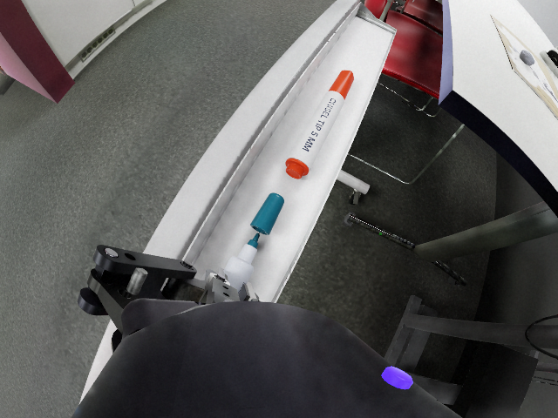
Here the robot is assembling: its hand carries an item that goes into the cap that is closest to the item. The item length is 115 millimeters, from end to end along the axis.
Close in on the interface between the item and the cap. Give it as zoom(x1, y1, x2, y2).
zoom(200, 190, 300, 290)
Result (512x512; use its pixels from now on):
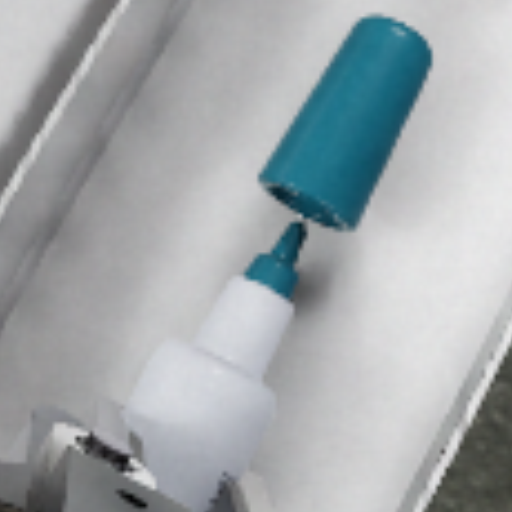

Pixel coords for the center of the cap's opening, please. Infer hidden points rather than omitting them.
[304, 207]

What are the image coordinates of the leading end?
[304, 217]

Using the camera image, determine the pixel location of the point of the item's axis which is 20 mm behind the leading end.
[237, 340]

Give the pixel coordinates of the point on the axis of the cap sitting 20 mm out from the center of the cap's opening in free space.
[237, 331]

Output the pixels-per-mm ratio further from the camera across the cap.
1.2

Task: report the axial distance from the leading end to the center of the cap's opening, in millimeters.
1.2 mm

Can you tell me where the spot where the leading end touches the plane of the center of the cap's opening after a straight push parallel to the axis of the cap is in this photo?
[308, 210]

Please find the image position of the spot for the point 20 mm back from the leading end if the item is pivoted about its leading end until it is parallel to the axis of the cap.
[237, 341]

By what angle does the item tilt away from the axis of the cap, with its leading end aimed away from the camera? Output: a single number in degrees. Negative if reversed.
2

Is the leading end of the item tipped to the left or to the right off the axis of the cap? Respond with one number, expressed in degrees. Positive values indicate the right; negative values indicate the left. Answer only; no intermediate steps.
0

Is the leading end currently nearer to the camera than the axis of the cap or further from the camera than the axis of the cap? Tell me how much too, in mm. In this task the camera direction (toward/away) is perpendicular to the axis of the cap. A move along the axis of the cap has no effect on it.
Hard to tell from this view: somewhere between 10.0 mm nearer and 6.0 mm further. I'd look again from closer, or from another side.
